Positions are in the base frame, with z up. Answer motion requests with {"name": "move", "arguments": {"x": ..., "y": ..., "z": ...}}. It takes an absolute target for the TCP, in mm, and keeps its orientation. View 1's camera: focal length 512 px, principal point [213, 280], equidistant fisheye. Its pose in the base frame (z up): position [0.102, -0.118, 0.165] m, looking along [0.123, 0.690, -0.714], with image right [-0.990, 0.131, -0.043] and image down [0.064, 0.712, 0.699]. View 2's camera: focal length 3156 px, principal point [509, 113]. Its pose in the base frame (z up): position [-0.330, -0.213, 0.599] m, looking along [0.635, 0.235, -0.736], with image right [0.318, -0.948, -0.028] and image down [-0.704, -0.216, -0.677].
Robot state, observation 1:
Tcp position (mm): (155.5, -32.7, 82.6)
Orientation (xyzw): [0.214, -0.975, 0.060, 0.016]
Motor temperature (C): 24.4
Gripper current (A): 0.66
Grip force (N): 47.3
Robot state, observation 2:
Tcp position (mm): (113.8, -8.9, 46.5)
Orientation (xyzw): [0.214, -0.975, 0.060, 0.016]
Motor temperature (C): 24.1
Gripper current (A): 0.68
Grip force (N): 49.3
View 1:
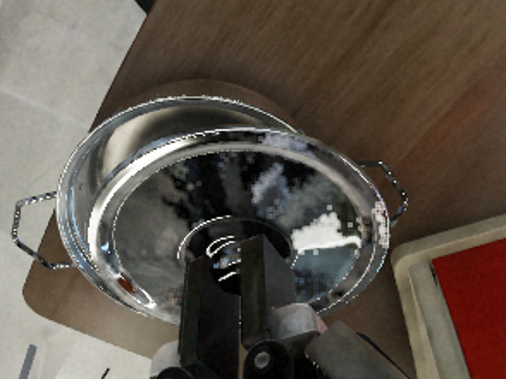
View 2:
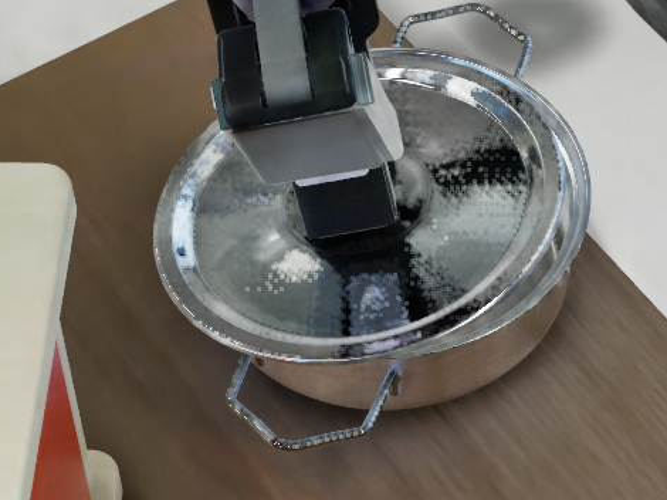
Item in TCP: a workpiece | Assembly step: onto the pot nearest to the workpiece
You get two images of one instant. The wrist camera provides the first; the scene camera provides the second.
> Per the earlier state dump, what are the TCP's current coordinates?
(113.8, -8.9, 46.5)
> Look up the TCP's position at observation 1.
(155.5, -32.7, 82.6)
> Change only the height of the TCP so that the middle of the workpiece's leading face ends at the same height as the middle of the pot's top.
{"name": "move", "arguments": {"x": 113.8, "y": -8.9, "z": 36.6}}
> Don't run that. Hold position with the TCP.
{"name": "move", "arguments": {"x": 113.8, "y": -8.9, "z": 46.5}}
